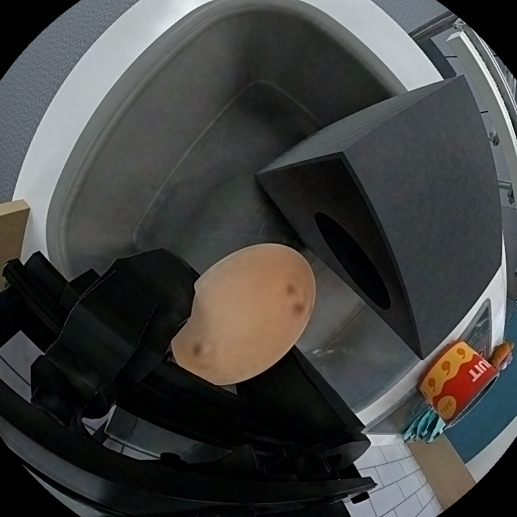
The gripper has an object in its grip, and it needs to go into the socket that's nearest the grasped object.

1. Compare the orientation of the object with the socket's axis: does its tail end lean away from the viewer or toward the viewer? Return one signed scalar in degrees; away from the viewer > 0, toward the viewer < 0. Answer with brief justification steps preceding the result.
If it were straight, the object would be seen about 87° from end-on
It's seen about 82° from end-on
Its tail end leans 87 - 82 = 5° toward the viewer, so its leading end points away from the viewer
Answer: -5

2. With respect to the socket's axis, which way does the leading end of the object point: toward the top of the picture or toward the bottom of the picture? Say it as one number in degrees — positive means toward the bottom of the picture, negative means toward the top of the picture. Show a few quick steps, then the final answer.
Leading end at (302, 256)
50 mm back along its center line: (197, 359)
If it were straight, that would be at (189, 339)
The difference has a component of 21.8 px toward the bottom of the picture
At about 2.79 px/mm, that's 21.8 / 2.79 = 7.8 mm
Its tail end leans asin(7.8 / 50) = 9° that way, so its leading end points toward the top of the picture
Answer: -9

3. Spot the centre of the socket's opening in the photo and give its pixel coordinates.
(351, 262)

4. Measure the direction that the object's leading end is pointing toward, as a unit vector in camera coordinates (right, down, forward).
[0.70, -0.72, 0.00]

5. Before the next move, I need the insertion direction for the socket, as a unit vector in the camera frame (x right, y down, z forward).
[0.78, -0.61, -0.12]

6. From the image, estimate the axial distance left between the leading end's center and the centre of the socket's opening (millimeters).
10.8 mm

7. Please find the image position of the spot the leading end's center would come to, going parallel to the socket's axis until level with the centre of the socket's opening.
(328, 235)
